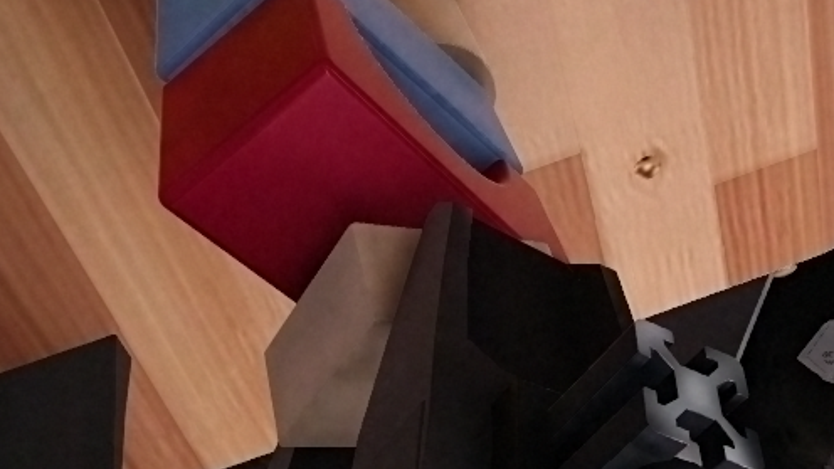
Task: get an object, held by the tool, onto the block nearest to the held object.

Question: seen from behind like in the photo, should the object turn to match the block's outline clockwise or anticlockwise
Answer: clockwise

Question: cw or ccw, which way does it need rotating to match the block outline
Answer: cw

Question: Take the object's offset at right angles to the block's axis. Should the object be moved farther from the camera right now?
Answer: No

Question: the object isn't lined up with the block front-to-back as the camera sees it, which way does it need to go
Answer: forward, toward the camera

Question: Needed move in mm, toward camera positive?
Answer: 1.6 mm

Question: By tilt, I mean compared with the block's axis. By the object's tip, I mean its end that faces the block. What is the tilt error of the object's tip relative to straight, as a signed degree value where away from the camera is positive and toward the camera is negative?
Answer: -15.4°

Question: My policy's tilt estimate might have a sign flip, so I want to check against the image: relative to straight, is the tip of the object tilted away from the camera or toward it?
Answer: The tip is tilted toward the camera.
